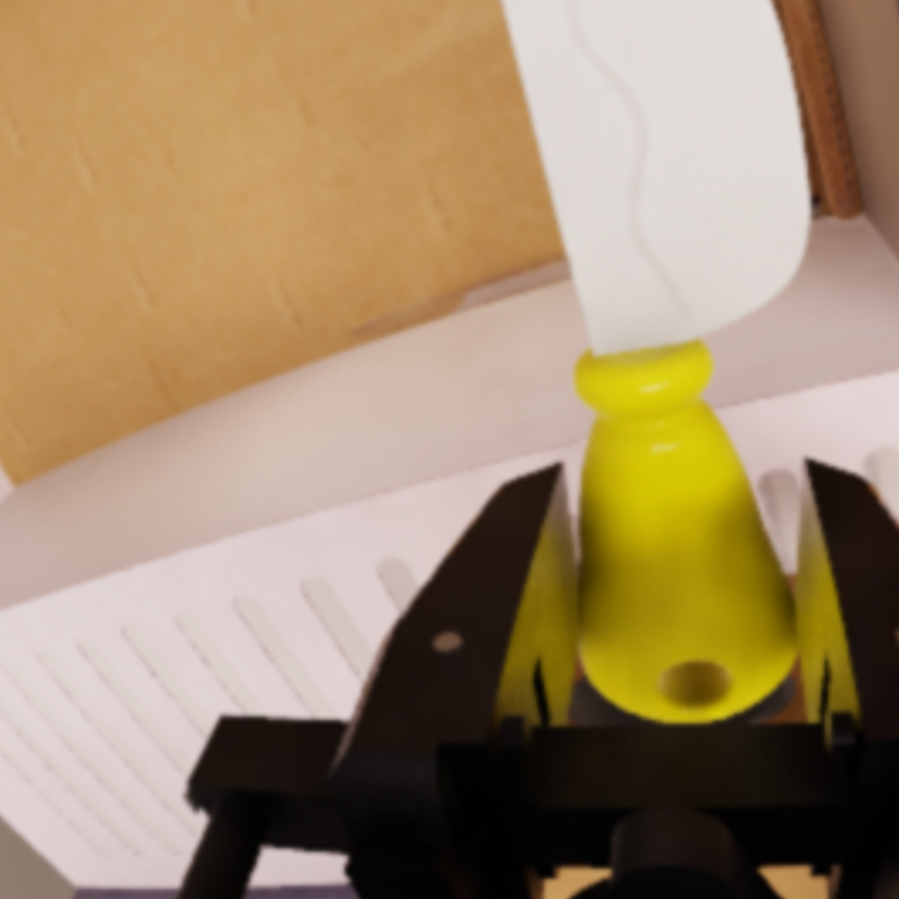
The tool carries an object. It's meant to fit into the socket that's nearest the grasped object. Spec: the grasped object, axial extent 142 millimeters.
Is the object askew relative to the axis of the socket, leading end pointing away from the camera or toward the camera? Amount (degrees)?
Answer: Toward, 2°

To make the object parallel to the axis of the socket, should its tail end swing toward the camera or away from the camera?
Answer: Toward

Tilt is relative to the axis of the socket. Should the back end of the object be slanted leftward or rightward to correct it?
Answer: It should be slanted rightward.

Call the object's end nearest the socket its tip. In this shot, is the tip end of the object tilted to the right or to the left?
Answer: It's tilted to the right.

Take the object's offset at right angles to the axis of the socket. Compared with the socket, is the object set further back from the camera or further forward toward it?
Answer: Further forward

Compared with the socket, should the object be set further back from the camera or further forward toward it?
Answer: Further back
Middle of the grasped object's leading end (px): [699, 710]
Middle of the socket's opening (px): [678, 695]
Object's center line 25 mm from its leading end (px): [680, 582]
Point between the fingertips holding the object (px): [685, 538]
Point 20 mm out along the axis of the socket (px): [670, 601]
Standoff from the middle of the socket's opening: 3 mm
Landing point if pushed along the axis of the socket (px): [700, 721]
